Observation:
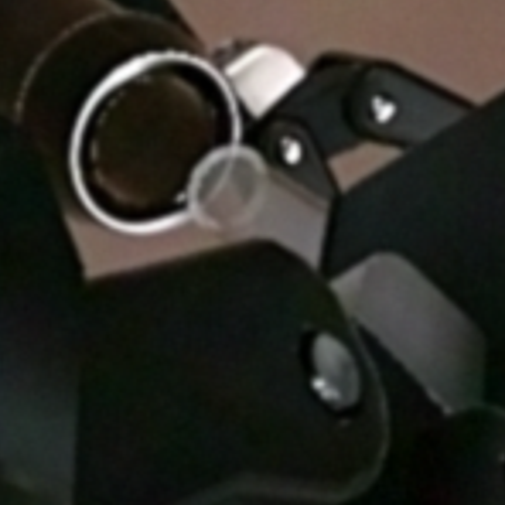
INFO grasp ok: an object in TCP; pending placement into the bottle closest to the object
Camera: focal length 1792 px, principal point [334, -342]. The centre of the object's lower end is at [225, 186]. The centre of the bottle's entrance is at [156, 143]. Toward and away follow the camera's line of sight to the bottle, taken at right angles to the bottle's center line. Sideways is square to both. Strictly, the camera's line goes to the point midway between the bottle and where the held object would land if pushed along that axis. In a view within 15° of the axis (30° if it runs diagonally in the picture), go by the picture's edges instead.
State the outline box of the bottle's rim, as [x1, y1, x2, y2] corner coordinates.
[94, 77, 216, 208]
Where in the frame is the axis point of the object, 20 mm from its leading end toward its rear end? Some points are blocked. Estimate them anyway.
[289, 243]
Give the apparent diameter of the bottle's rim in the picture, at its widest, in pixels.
138 px
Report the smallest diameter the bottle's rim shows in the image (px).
114 px
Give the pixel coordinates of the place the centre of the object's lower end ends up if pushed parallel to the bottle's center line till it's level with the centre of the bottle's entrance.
[160, 140]
